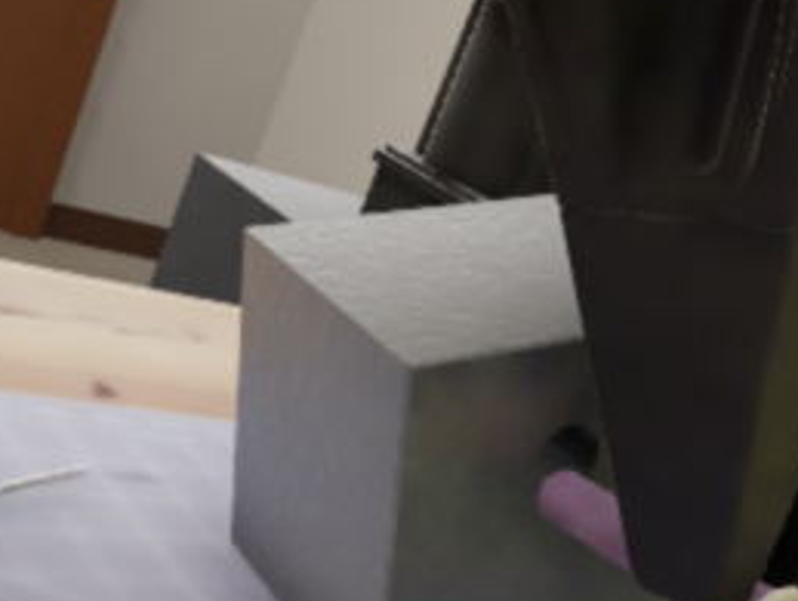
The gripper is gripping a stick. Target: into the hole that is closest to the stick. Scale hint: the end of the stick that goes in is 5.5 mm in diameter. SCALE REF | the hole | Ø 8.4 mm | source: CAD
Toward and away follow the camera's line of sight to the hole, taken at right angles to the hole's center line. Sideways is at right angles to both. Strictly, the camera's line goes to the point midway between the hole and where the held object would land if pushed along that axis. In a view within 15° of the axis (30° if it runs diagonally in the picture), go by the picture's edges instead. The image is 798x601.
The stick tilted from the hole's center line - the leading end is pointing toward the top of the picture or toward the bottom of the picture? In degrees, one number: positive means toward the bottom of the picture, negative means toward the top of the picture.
6

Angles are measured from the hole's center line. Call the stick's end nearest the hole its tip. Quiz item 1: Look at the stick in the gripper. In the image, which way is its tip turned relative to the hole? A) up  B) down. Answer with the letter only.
B

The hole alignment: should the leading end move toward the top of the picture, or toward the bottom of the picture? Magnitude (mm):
3.6 mm up

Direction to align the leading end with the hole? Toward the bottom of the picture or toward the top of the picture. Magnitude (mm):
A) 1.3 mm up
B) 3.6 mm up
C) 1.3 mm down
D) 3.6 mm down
B

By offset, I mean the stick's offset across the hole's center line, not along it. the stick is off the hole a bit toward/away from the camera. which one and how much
toward, 3.1 mm

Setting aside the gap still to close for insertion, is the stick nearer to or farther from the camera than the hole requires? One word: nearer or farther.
nearer
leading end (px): (554, 491)
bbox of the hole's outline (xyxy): [534, 424, 599, 492]
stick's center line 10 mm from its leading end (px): (615, 529)
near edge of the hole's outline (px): (546, 441)
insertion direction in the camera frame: [-0.48, -0.43, 0.76]
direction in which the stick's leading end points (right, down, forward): [-0.51, -0.32, 0.80]
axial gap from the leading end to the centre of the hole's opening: 4.4 mm
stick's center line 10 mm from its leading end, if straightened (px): (611, 540)
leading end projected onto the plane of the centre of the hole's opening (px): (530, 471)
